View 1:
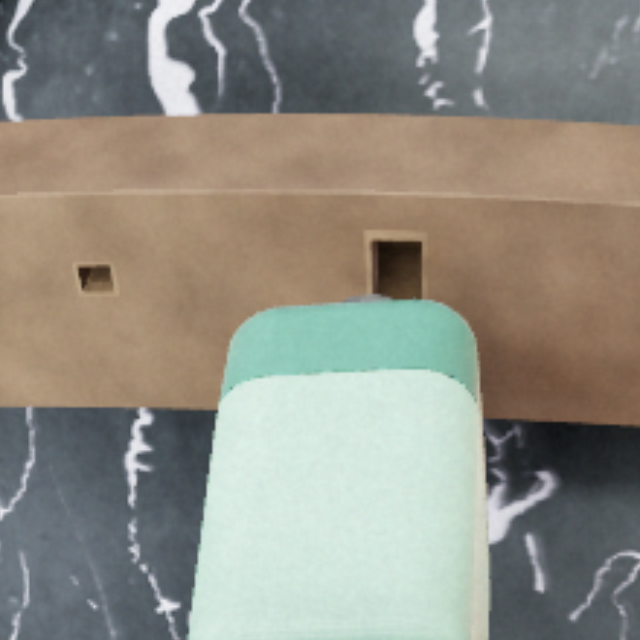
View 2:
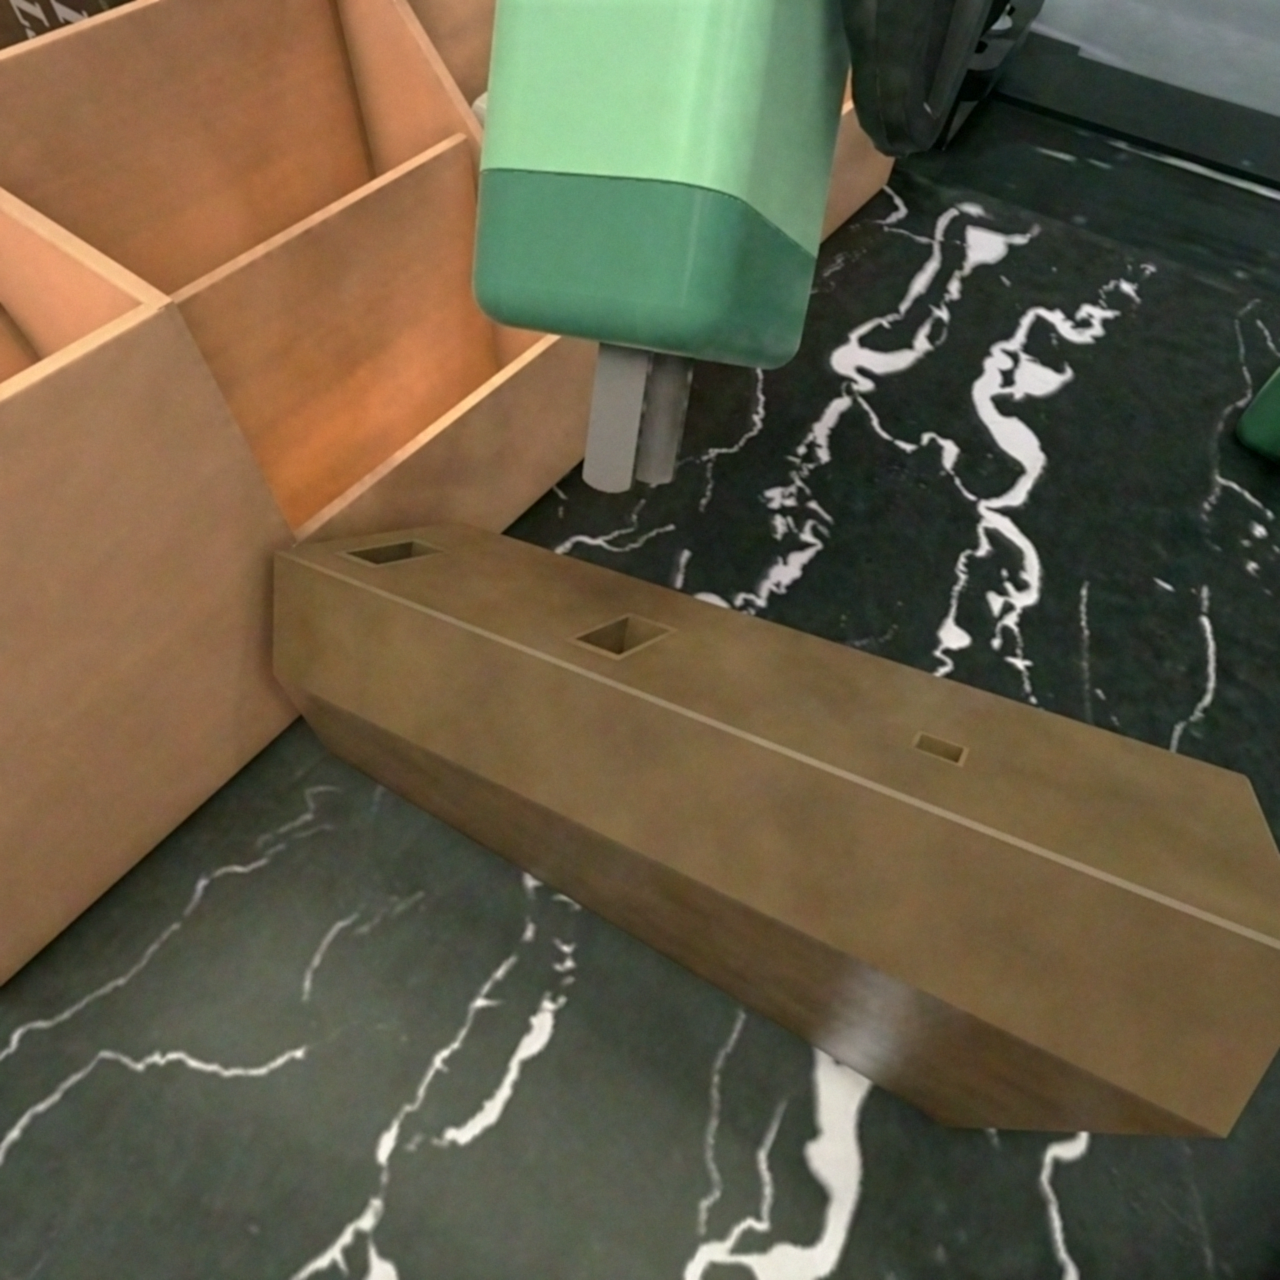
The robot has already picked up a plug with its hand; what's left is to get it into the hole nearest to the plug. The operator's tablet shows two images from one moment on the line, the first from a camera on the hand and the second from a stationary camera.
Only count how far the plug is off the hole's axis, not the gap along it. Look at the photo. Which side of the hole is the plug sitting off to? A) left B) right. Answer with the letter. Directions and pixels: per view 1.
A

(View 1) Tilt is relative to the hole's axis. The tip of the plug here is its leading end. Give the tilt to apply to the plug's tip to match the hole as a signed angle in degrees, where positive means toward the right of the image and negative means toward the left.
+2°

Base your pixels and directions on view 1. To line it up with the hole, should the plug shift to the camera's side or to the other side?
the other side

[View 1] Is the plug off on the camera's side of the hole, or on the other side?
the camera's side

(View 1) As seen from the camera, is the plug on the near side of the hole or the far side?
near

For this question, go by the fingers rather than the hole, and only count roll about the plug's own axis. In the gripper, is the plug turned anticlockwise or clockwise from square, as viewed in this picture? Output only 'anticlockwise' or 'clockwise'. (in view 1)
anticlockwise

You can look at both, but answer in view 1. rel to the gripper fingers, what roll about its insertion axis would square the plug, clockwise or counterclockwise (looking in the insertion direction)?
clockwise

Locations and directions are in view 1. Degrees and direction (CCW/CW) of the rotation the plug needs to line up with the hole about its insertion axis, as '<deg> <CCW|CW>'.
5 CW

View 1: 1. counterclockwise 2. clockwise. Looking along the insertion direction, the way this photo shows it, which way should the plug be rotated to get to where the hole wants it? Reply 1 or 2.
2

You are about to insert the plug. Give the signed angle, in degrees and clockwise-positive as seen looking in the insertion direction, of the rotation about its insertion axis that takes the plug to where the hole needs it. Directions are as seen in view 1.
+5°
